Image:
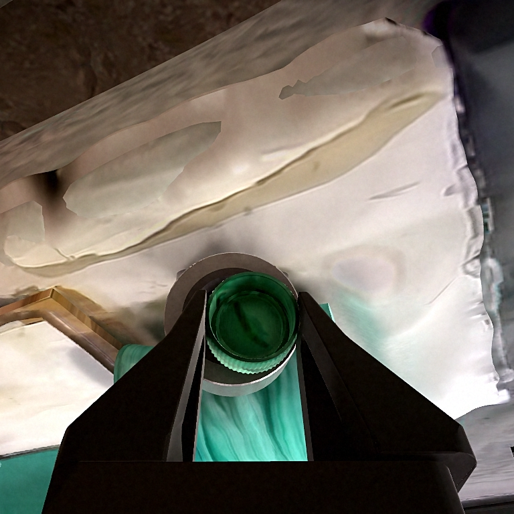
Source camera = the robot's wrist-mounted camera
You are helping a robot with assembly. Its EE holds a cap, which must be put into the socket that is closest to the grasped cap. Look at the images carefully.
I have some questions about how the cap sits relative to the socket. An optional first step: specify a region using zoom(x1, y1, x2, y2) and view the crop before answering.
zoom(110, 250, 370, 510)
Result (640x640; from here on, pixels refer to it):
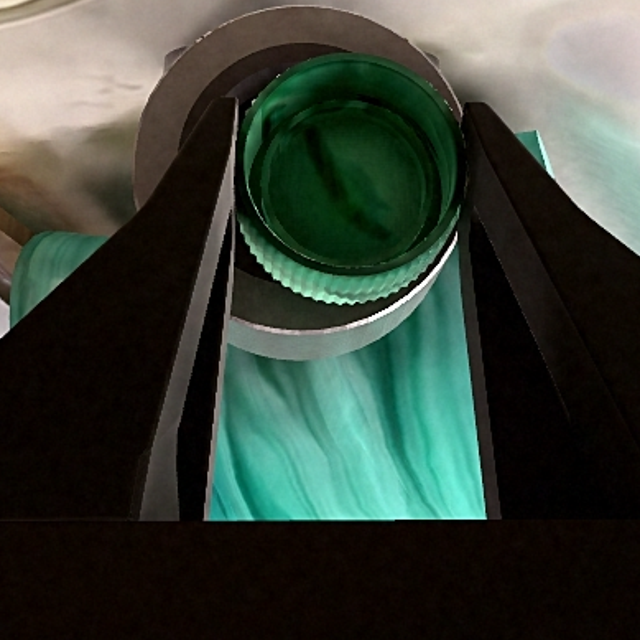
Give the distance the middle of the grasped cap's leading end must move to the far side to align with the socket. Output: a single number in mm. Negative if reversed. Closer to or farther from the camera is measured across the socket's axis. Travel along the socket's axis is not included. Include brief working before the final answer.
Leading end at [344, 195], socket at [304, 158]
Gap along the axis ≈ 13.4 mm
Pushed straight in, it lands at [340, 218]
Its miss has a component of 55.6 px to the near side
Scale that way ≈ 6.23 px/mm
Offset = 55.6 / 6.23 = 8.9 mm
=> 8.9
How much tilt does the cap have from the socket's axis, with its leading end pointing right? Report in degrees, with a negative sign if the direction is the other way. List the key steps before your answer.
Leading end at [344, 195]
10 mm back along its center line: [348, 175]
If it were straight, that would be at [348, 175]
The difference has a component of 0.6 px right
At about 7.32 px/mm, that's 0.6 / 7.32 = 0.1 mm
Its rear end leans asin(0.1 / 10) = 1° that way, so its leading end points left
=> -1
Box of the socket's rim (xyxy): [198, 61, 407, 263]
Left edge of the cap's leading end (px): [235, 183]
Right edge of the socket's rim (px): [408, 170]
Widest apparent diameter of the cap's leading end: 218 px
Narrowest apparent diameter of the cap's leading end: 212 px
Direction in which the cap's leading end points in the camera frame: [-0.07, 0.41, 0.91]
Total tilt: 0 degrees
